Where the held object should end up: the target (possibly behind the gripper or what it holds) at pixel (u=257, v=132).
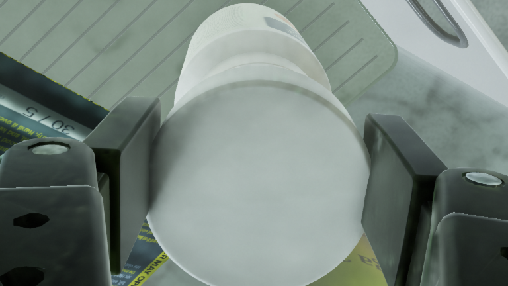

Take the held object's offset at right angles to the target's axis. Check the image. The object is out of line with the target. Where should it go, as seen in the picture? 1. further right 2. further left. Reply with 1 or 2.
1

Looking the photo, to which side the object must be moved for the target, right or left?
Right

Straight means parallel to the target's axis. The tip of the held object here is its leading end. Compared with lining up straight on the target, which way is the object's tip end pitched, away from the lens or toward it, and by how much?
Away from the lens, 2°

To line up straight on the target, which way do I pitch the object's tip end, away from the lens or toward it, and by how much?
Toward the lens, 2°

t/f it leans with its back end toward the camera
true

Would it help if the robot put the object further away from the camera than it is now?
Yes

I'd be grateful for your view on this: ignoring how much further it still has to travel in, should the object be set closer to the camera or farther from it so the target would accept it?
farther

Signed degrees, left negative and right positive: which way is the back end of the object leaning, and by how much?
-3°

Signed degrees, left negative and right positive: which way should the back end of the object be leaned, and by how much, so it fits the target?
+3°
